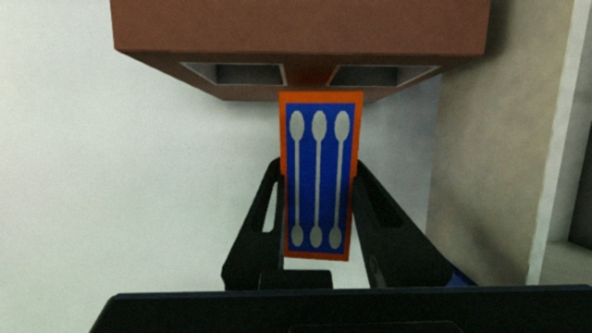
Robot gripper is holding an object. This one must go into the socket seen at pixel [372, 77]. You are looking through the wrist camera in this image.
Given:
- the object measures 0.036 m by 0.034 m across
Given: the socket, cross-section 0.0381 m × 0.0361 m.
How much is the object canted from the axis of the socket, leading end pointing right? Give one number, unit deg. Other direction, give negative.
1
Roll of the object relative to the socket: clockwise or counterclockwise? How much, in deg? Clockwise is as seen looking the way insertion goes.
Counterclockwise, 5°
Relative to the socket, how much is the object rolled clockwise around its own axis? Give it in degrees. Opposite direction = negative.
-5
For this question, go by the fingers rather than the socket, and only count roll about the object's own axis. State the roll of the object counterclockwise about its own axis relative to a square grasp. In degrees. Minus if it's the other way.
7
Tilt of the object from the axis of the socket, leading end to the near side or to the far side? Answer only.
Near side
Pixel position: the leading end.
(320, 91)
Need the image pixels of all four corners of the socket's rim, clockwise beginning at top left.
(340, 65), (435, 67), (395, 86), (328, 85)
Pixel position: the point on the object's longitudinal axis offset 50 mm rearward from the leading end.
(317, 184)
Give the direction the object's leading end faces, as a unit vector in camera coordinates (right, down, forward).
[0.00, -0.95, -0.31]
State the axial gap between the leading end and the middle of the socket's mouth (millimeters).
6.1 mm
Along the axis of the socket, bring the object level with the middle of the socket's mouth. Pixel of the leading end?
(320, 78)
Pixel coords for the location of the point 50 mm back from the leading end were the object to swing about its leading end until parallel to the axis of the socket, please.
(317, 189)
